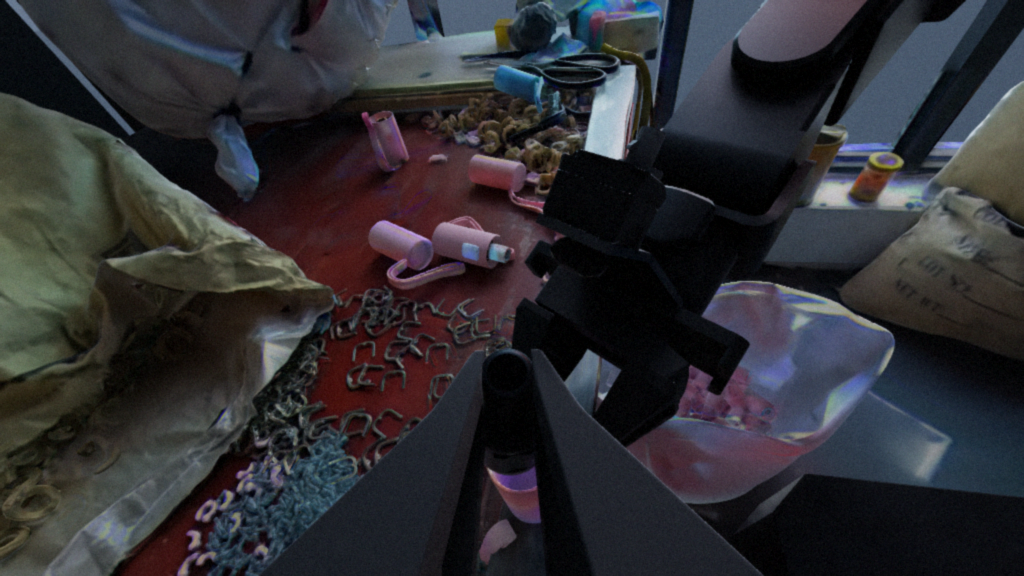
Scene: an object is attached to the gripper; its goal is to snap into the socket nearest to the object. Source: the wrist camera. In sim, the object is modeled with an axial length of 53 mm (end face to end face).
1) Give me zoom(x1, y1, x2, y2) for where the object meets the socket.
zoom(360, 260, 640, 540)
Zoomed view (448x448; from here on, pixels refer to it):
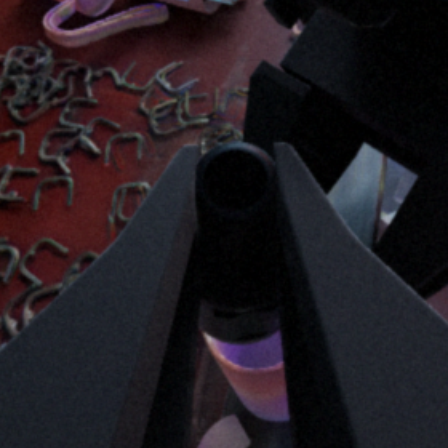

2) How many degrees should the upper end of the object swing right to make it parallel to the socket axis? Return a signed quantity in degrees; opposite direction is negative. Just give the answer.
-5.2

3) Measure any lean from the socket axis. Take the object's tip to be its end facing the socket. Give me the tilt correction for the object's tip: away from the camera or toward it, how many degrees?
Toward the camera, 5.9°

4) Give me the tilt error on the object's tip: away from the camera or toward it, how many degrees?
Away from the camera, 5.9°

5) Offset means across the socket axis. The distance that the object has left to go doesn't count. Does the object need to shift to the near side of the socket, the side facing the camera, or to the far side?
far

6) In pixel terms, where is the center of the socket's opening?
x=257, y=311

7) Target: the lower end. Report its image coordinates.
x=240, y=280

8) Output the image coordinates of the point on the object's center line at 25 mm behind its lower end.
x=238, y=241

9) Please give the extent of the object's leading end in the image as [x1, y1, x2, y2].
[181, 222, 300, 345]

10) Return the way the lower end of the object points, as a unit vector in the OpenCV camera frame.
[0.01, 0.61, 0.79]

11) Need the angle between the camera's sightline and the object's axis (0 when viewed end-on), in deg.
16.7

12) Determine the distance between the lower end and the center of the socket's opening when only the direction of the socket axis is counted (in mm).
28

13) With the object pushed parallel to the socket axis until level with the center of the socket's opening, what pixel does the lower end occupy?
x=255, y=320

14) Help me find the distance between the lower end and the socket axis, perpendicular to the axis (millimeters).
2
